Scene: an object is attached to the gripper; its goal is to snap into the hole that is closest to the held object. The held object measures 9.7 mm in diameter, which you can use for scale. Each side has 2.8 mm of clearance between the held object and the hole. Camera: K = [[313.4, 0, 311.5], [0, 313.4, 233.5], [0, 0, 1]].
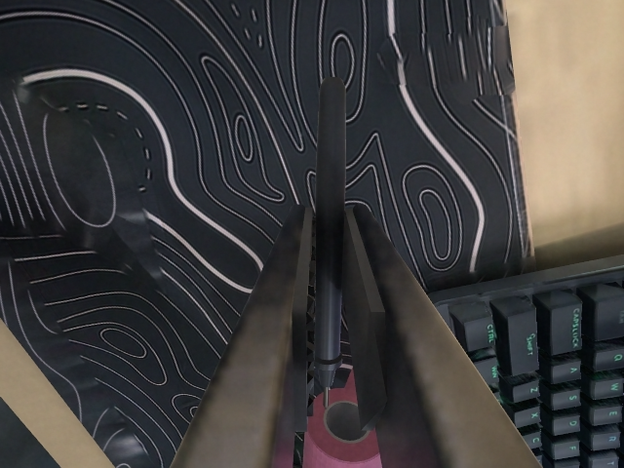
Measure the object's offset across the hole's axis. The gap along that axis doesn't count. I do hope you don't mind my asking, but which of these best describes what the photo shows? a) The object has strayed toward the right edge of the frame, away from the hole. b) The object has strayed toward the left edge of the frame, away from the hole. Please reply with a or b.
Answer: b

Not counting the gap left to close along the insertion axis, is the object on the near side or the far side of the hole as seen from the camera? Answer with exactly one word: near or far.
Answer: near

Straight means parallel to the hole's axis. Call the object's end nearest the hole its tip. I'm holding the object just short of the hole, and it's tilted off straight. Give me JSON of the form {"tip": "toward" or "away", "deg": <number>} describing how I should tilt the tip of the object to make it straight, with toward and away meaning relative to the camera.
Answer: {"tip": "away", "deg": 6.7}

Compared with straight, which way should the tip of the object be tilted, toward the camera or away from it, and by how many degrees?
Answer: Away from the camera, 6.7°

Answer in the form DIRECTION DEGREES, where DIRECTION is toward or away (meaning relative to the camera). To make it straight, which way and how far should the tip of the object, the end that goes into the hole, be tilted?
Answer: away 6.7

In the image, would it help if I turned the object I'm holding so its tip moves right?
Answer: No

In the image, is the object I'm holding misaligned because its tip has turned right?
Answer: Yes
